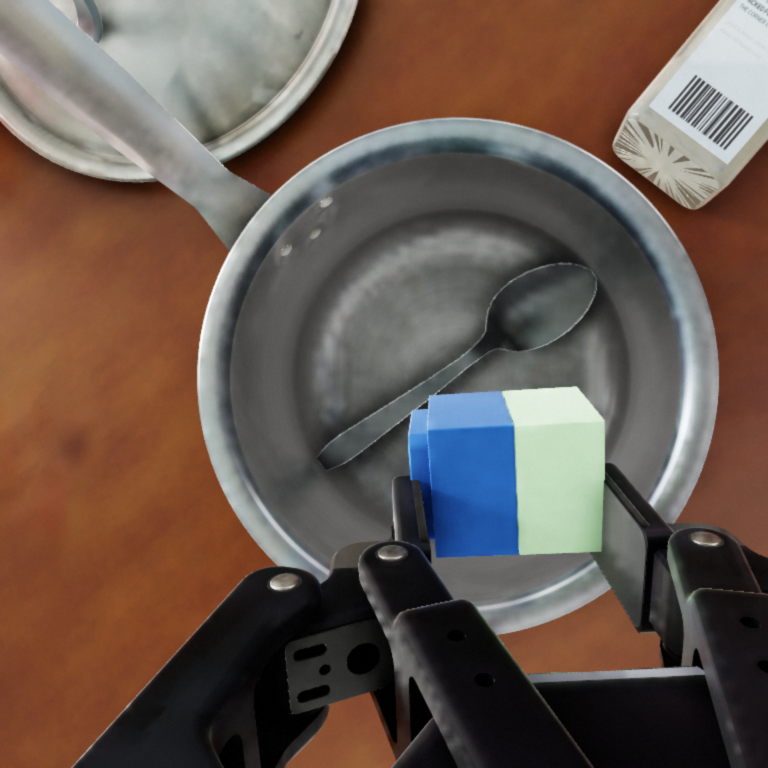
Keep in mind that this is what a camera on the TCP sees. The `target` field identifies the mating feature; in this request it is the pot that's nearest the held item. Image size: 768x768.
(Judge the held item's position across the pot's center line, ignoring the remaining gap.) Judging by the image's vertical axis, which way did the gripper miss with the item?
Down

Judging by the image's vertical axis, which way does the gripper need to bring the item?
Up

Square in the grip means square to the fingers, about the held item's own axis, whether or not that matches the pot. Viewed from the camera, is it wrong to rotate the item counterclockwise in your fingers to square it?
Yes

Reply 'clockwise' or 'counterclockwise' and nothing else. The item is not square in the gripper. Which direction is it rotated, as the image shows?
counterclockwise

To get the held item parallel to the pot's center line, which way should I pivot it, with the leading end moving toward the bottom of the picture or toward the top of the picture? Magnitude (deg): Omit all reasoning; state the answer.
down, 13 degrees

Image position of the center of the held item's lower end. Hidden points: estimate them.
(504, 447)

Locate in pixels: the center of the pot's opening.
(442, 378)

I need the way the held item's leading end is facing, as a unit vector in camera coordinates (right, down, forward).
[0.08, -0.23, 0.97]

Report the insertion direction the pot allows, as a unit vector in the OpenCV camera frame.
[0.16, -0.01, 0.99]

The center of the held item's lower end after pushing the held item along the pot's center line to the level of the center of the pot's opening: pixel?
(503, 440)

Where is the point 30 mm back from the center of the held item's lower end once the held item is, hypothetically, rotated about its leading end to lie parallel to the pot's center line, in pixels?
(505, 460)

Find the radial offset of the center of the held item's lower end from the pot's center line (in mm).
25.8 mm
